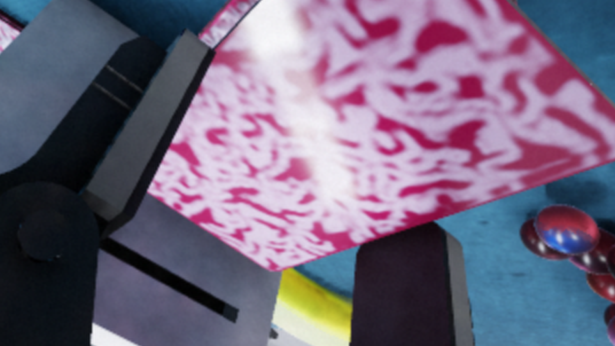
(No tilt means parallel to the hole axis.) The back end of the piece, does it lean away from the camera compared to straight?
Yes
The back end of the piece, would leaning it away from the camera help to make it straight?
No
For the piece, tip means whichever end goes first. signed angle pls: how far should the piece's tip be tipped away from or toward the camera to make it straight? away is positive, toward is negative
+4°
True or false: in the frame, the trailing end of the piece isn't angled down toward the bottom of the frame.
True
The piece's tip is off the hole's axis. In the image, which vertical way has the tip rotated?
Down
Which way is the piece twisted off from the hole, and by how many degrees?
Clockwise, 2°
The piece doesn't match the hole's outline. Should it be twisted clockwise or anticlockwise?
anticlockwise
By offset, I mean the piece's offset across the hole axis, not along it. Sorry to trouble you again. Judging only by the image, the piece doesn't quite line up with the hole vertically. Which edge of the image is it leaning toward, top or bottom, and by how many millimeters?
Top, 5.8 mm
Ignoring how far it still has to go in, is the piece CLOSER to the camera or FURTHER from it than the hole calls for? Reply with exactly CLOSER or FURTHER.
FURTHER
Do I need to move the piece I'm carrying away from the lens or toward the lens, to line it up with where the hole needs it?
I need to move it toward the lens.
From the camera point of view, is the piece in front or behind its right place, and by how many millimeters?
Behind, 8.9 mm
